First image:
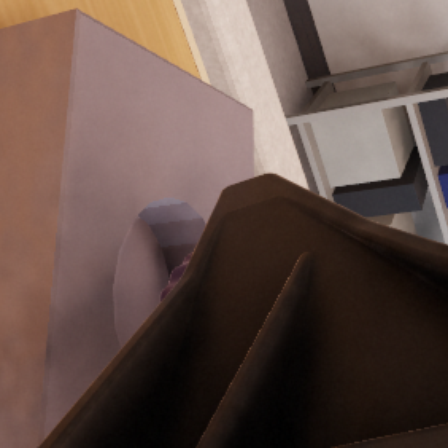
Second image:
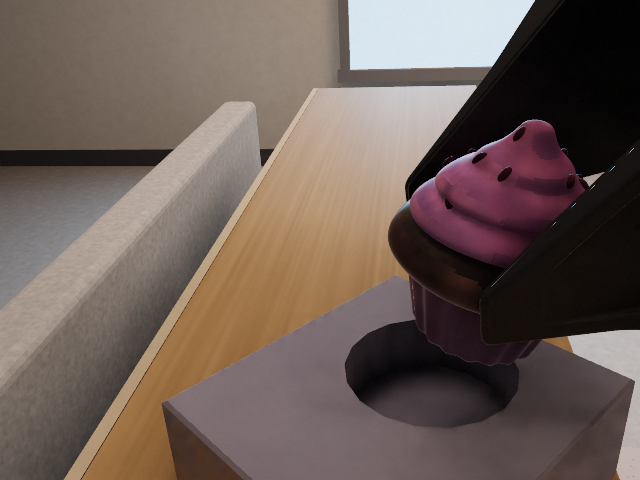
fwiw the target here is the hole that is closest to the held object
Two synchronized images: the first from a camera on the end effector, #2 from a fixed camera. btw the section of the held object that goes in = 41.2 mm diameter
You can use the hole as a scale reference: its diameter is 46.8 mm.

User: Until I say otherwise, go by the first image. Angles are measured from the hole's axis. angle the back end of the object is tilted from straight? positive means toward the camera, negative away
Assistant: +10°
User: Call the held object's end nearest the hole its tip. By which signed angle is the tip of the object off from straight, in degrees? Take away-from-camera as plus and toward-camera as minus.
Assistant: +10°
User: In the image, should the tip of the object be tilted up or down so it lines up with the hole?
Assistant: down
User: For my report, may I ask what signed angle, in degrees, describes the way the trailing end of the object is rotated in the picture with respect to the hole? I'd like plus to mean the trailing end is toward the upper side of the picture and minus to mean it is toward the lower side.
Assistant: -4°
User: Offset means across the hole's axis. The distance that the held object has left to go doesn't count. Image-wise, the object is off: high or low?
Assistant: Low
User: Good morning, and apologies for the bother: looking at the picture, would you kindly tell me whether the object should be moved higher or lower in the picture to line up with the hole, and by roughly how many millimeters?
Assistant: Higher, by 7 mm
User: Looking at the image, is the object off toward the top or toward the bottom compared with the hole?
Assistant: It's off toward the bottom of the image.
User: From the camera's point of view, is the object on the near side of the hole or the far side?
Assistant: The near side.
